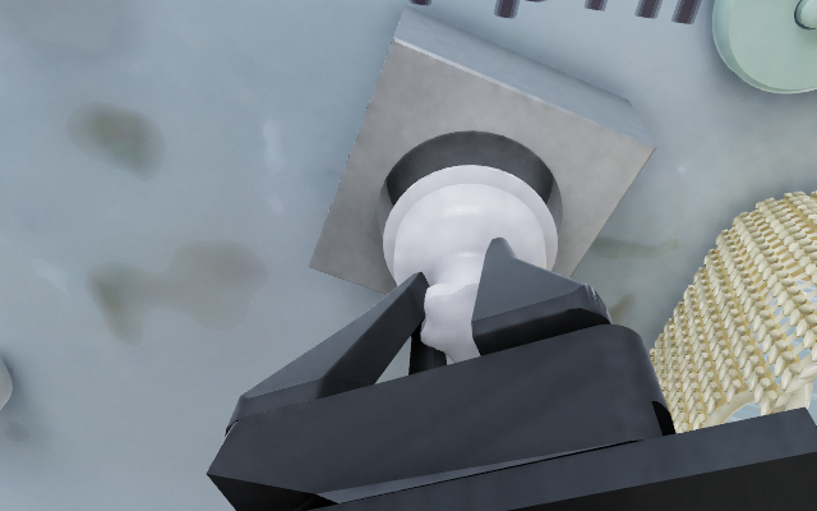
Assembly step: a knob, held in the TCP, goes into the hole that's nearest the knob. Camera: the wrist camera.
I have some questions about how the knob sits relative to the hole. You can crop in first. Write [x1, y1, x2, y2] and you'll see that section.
[290, 0, 680, 390]
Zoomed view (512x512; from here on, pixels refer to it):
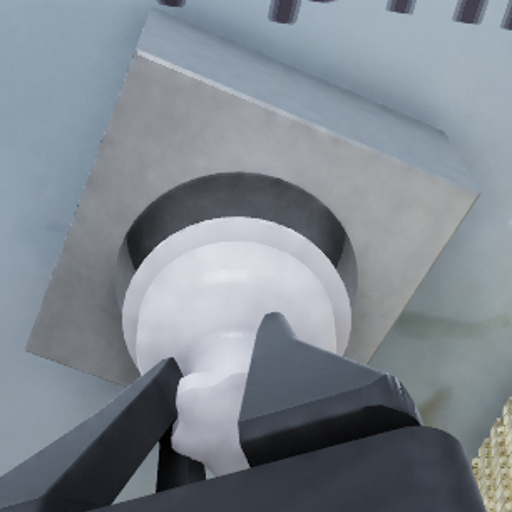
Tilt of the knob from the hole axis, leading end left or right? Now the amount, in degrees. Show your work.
Leading end at (235, 319)
30 mm back along its center line: (234, 392)
If it were straight, that would be at (235, 396)
The difference has a component of 0.9 px left
At about 4.87 px/mm, that's 0.9 / 4.87 = 0.2 mm
Its rear end leans asin(0.2 / 30) = 0° that way
Answer: 0°
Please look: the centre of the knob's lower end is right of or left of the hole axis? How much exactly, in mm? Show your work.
Leading end at (235, 319), hole at (234, 286)
Gap along the axis ≈ 5.2 mm
Pushed straight in, it lands at (235, 307)
Its miss has a component of 0.4 px right
Scale that way ≈ 4.2 px/mm
Offset = 0.4 / 4.2 = 0.1 mm
Answer: 0.1 mm right
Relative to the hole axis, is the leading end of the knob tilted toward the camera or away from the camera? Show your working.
Leading end at (235, 319)
30 mm back along its center line: (234, 392)
If it were straight, that would be at (235, 396)
The difference has a component of 3.3 px toward the camera
At about 3.91 px/mm, that's 3.3 / 3.91 = 0.8 mm
Its rear end leans asin(0.8 / 30) = 2° that way, so its leading end points away from the camera
Answer: Away
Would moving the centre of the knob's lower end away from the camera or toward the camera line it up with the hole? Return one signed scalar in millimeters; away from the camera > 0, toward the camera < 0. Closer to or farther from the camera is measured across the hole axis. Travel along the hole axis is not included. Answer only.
-6.0
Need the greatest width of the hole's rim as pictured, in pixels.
242
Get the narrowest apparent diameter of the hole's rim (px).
210
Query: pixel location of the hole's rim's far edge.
(235, 384)
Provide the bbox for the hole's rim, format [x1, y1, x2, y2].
[115, 172, 357, 383]
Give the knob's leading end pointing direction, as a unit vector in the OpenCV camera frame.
[0.08, -0.52, 0.85]
